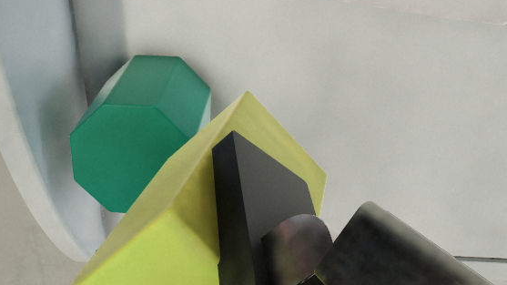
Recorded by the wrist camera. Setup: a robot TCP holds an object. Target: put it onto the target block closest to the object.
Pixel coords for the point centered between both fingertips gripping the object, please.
(198, 212)
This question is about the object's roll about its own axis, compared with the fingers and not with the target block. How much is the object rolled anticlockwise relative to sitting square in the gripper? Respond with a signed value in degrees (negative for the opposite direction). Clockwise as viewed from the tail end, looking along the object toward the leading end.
-1
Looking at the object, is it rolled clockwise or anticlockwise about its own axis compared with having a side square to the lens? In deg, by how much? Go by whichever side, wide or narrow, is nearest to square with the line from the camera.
Clockwise, 23°
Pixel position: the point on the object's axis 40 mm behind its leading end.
(204, 253)
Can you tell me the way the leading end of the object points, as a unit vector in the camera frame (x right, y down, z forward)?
[0.24, -0.35, 0.91]
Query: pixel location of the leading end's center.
(245, 166)
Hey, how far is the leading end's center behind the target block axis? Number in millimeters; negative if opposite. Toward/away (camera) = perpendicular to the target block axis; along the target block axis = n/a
-22
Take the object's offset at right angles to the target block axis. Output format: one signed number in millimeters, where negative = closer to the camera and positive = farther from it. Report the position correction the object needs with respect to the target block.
22
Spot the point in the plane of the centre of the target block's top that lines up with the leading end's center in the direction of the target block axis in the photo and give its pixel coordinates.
(250, 131)
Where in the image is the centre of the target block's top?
(132, 163)
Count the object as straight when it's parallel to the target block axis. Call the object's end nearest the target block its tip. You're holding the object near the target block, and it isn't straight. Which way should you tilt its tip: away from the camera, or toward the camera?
toward
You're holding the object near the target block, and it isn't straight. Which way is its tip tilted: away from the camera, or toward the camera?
away
